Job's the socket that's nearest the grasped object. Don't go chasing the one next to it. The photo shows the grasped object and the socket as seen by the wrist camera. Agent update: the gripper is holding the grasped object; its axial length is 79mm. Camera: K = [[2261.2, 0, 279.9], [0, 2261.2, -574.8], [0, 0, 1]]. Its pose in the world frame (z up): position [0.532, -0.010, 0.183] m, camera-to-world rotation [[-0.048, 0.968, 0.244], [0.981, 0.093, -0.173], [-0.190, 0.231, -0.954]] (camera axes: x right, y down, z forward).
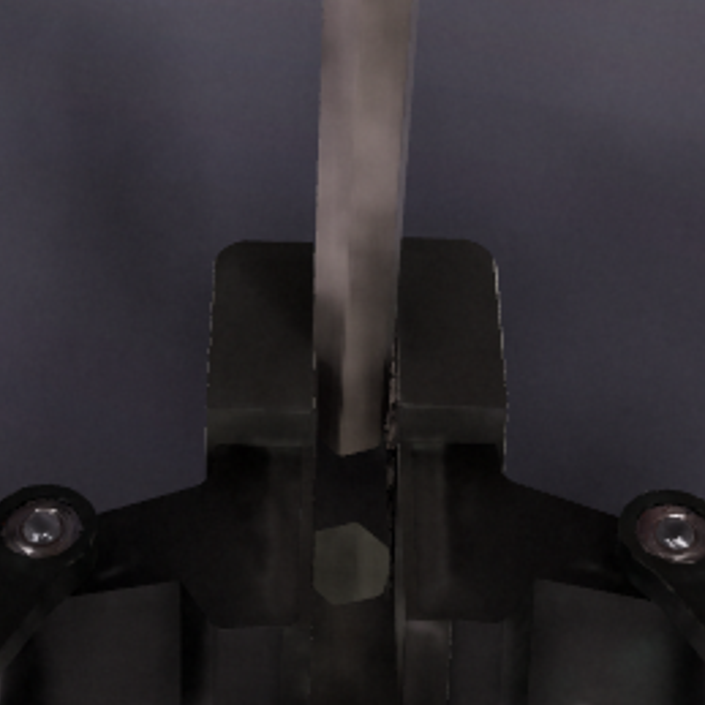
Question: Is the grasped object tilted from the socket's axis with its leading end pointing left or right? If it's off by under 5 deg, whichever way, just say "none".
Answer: none
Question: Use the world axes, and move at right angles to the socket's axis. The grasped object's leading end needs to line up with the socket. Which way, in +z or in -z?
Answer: +z
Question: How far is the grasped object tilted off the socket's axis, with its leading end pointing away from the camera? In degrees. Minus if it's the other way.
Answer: 14
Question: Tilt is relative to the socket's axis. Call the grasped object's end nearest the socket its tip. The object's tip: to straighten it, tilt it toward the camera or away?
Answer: Toward, by 14°.
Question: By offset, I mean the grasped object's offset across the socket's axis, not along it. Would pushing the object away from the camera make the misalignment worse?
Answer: Yes
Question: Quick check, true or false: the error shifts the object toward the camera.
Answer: False
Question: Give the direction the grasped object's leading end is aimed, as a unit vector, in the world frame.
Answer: [0.90, -0.05, -0.43]
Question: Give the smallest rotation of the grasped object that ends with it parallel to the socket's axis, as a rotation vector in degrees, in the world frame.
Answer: [1, -13, 3]
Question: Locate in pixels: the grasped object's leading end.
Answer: x=349, y=419
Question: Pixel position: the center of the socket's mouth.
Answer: x=345, y=563
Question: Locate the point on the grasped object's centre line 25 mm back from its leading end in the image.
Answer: x=358, y=244
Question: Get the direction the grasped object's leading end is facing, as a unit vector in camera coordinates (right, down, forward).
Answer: [-0.01, 0.77, 0.64]
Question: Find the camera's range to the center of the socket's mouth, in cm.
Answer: 19.2 cm
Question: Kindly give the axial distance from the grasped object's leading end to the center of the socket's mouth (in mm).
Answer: 9
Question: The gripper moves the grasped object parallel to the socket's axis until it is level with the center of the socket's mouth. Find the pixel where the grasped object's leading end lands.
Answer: x=346, y=502
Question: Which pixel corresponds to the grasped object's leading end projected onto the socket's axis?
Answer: x=348, y=479
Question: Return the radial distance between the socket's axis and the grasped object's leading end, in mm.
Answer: 5
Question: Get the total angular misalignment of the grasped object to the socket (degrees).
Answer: 14
